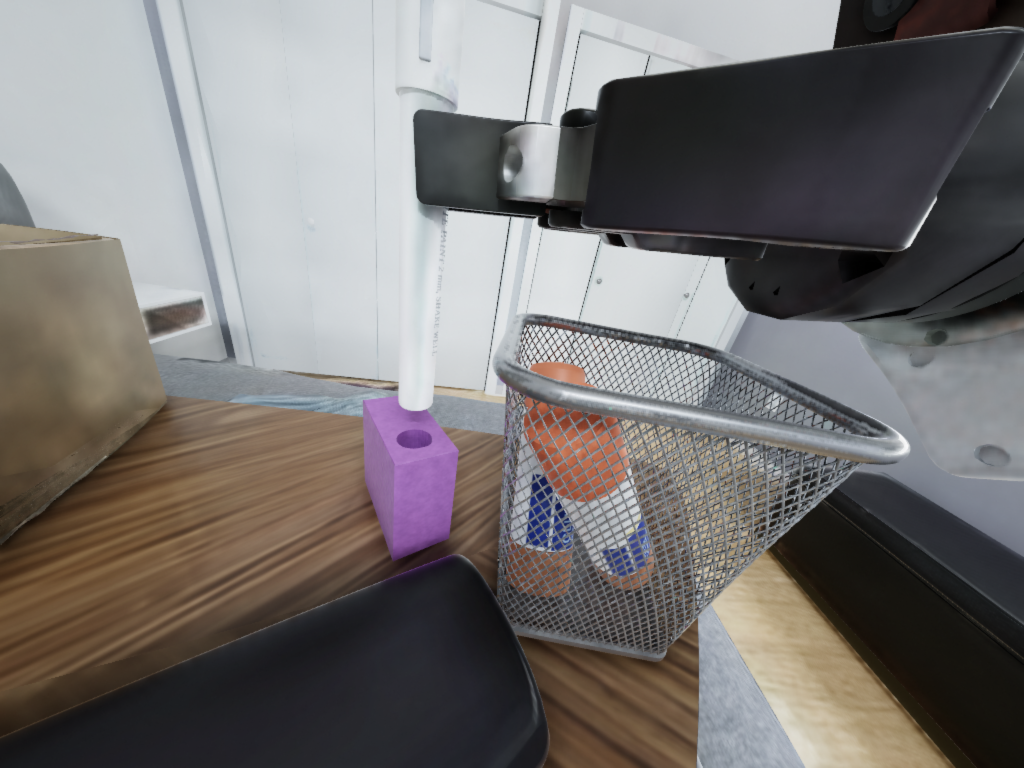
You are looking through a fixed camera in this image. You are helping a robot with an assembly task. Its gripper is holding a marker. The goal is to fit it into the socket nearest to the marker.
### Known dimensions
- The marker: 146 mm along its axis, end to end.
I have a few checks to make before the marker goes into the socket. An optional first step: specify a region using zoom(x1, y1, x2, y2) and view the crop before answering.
zoom(270, 280, 490, 500)
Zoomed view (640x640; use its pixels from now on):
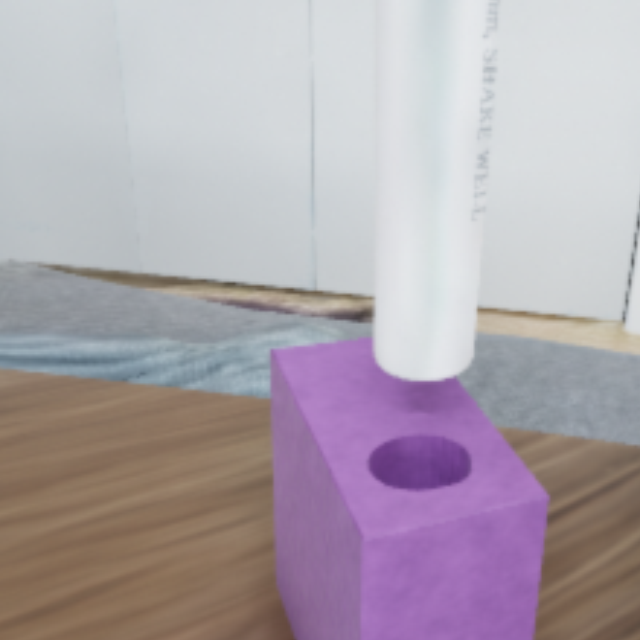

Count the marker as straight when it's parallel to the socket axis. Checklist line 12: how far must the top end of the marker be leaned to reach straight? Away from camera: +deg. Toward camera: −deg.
3°

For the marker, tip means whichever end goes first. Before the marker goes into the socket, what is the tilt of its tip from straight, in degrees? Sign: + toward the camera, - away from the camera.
-3°

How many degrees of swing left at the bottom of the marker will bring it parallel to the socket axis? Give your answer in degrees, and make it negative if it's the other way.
0

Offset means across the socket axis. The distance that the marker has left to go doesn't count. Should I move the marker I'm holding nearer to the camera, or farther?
I should move it nearer.

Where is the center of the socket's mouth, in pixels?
[421, 461]

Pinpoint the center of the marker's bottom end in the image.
[424, 359]

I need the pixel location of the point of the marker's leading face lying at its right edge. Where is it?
[473, 360]

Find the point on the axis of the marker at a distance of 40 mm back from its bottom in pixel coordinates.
[434, 86]

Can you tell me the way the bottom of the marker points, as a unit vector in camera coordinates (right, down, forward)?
[-0.17, 0.89, 0.43]

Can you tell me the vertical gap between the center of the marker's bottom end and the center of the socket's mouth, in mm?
17 mm

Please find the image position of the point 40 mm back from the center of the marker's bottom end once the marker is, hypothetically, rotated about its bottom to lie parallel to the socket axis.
[436, 82]

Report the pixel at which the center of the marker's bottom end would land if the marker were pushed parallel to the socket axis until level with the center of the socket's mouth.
[419, 455]
